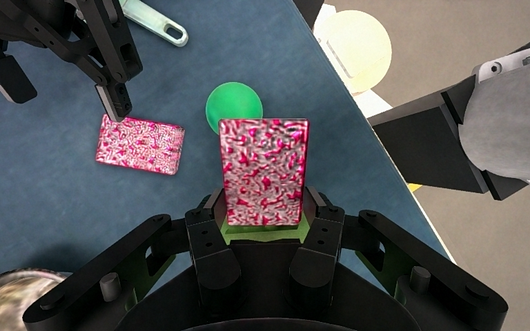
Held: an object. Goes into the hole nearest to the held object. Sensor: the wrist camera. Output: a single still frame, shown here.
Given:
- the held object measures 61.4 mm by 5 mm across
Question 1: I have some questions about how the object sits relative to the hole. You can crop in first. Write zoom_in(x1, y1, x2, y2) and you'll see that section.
zoom_in(170, 90, 340, 260)
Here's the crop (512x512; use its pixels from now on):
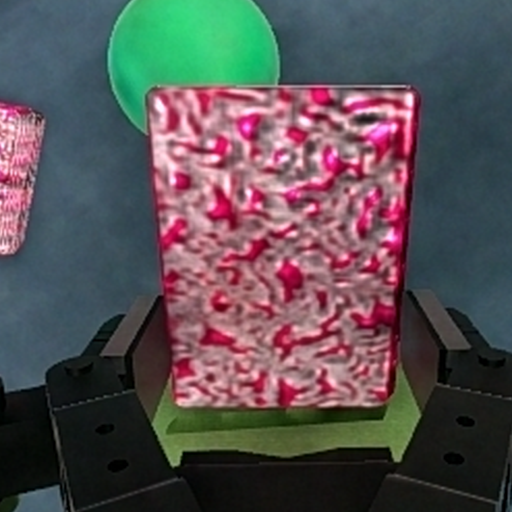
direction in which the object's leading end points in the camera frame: [0.00, 0.91, 0.42]
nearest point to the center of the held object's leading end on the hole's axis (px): (279, 411)
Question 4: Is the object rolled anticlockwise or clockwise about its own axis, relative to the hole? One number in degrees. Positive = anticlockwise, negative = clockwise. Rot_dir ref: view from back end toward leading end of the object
-3
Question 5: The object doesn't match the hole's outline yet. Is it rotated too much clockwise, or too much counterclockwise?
It's rotated too much clockwise.
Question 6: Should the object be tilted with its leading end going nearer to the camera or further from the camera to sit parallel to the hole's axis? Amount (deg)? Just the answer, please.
further, 4°
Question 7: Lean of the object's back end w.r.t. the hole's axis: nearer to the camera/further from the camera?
further
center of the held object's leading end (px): (286, 405)
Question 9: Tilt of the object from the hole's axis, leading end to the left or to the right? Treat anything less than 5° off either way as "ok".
ok
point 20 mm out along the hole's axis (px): (277, 363)
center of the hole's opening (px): (279, 417)
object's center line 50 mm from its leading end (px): (285, 245)
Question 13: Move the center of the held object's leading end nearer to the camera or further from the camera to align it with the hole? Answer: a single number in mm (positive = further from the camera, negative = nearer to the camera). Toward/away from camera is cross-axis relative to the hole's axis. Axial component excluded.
-2
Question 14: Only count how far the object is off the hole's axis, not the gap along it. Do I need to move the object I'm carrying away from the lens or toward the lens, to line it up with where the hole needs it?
I need to move it toward the lens.
